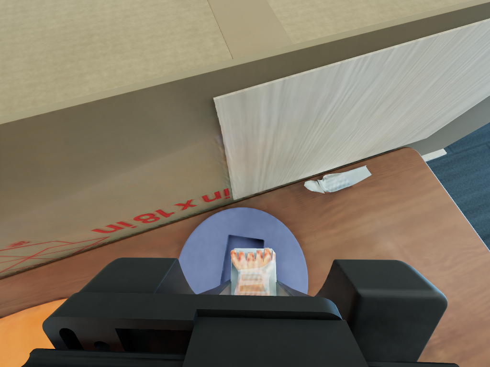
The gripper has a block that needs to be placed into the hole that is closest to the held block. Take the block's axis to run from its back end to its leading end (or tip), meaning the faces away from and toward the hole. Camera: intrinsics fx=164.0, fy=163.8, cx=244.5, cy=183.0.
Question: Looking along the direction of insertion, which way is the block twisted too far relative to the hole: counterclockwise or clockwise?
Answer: counterclockwise
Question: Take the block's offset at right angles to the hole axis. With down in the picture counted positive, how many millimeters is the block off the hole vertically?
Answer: 8 mm
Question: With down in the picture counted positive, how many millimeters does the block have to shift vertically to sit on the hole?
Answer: -8 mm
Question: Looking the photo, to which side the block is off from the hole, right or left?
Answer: Right
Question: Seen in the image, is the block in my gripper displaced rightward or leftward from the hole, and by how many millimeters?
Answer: Rightward, 11 mm
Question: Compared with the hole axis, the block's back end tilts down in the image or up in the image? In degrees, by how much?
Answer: down, 5°
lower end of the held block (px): [253, 287]
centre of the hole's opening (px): [241, 273]
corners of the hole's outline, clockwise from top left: [228, 234], [264, 239], [256, 317], [215, 310]
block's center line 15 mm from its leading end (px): [253, 294]
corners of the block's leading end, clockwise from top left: [234, 248], [272, 248], [275, 331], [232, 330]
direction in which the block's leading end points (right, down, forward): [0.04, 0.23, 0.97]
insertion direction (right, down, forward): [0.01, 0.31, 0.95]
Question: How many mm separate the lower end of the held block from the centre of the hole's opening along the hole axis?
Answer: Unclear when looking along the axis: about 7 to 27 mm. A look from the side would settle it.
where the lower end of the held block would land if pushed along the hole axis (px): [252, 282]
